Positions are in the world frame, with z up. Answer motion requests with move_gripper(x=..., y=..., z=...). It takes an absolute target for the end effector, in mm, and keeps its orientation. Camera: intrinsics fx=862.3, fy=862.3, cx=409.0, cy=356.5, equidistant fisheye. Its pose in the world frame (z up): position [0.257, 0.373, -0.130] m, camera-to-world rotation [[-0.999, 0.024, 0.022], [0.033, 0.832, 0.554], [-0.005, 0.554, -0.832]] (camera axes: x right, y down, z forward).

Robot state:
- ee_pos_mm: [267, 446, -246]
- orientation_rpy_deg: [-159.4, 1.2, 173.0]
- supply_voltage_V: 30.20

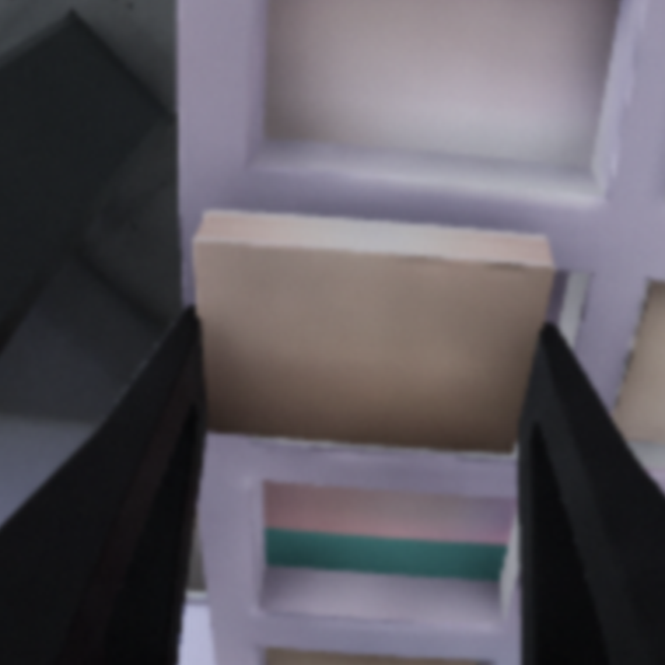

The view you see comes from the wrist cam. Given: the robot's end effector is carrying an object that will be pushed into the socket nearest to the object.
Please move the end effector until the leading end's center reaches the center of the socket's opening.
move_gripper(x=261, y=457, z=-250)
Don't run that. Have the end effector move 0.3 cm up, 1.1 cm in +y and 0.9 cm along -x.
move_gripper(x=258, y=457, z=-243)
